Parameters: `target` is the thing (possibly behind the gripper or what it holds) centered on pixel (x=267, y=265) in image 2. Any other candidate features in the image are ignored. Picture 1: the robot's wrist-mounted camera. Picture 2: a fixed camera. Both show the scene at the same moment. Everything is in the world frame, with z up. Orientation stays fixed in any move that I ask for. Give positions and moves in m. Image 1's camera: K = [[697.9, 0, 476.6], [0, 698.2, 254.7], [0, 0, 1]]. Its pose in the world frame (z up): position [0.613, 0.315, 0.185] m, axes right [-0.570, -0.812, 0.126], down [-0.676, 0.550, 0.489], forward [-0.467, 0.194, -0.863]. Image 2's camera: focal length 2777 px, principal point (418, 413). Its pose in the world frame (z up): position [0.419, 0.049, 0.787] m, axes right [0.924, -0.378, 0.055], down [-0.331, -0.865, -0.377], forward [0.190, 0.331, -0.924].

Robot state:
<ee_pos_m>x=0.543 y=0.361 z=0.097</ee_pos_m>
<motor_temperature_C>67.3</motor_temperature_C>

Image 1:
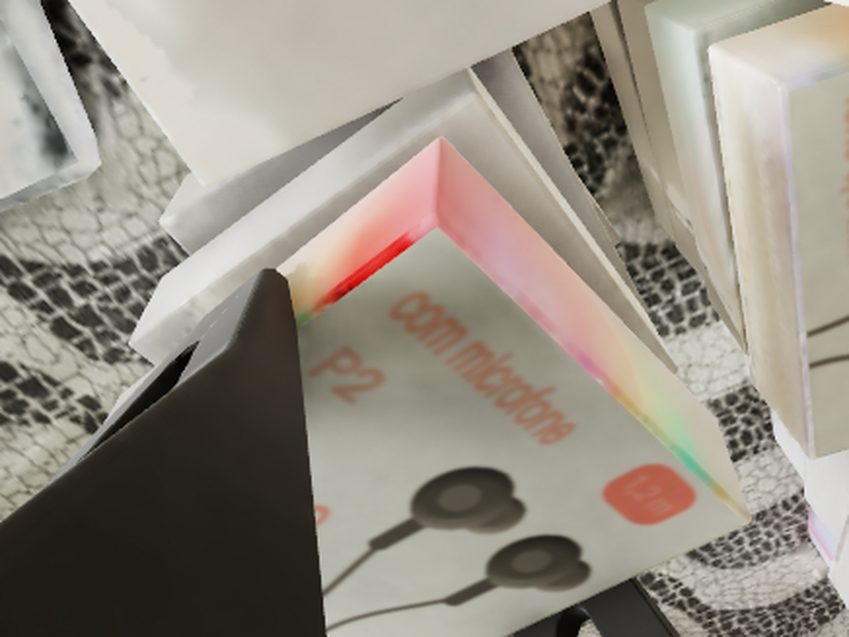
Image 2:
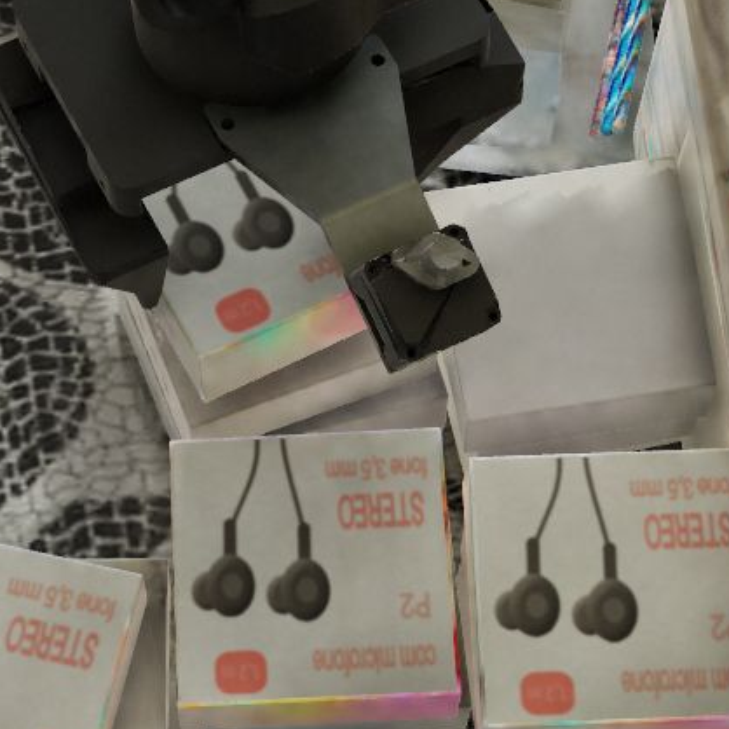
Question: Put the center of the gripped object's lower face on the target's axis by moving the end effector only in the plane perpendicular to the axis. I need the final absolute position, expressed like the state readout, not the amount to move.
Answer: x=0.543 y=0.361 z=0.097
